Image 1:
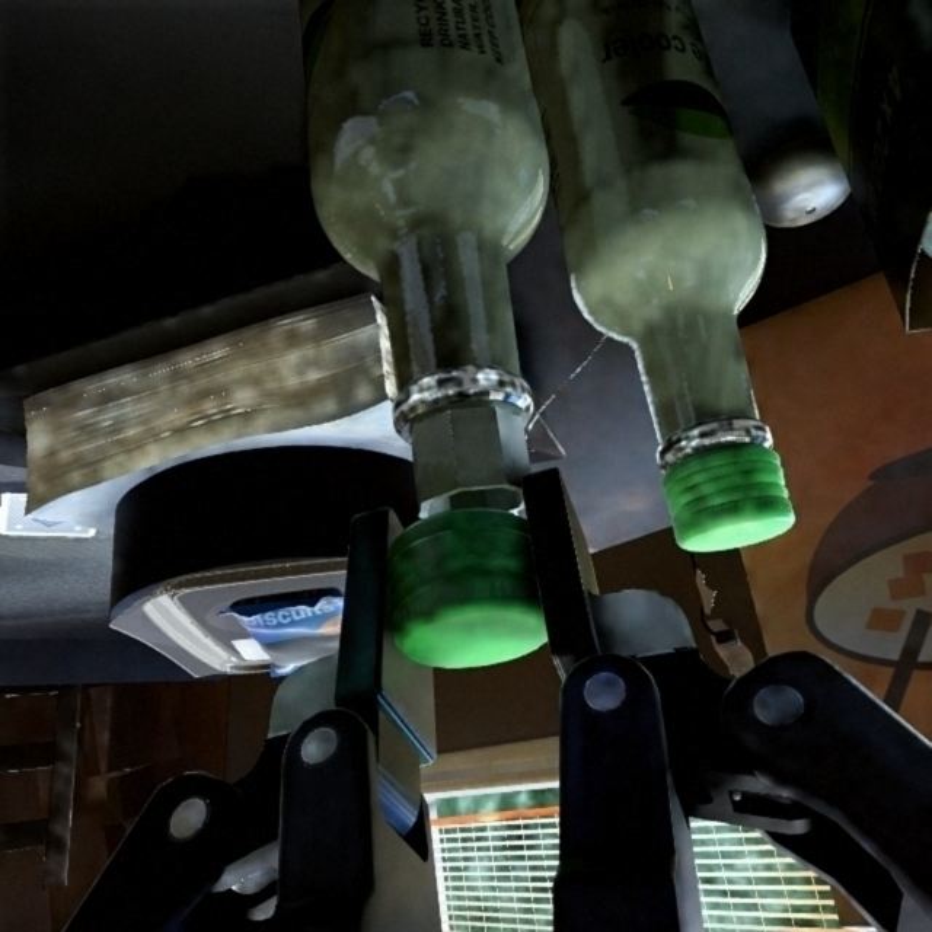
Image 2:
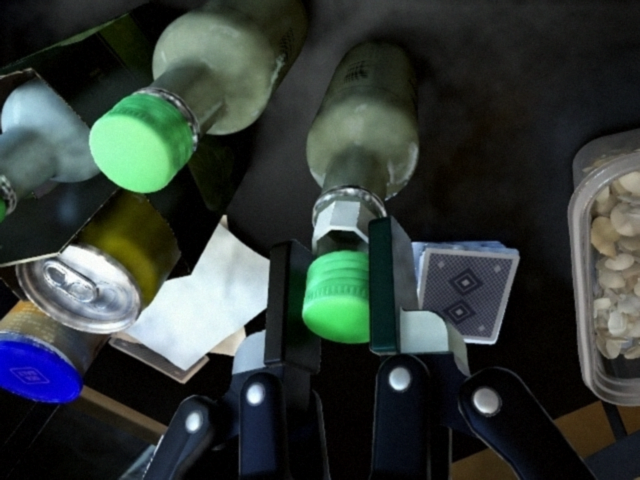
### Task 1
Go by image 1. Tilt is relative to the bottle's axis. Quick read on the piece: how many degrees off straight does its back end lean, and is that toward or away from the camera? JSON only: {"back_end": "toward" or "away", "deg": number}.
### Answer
{"back_end": "toward", "deg": 12}
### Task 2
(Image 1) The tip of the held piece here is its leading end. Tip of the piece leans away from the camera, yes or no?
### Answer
Yes
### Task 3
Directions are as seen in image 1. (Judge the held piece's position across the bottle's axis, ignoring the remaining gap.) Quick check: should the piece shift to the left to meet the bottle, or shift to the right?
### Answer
It should shift to the right.
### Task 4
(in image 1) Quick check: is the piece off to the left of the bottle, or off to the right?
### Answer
It's off to the left.
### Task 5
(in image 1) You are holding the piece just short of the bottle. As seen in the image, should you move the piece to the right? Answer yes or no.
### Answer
Yes
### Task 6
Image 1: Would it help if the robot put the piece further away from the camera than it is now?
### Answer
Yes
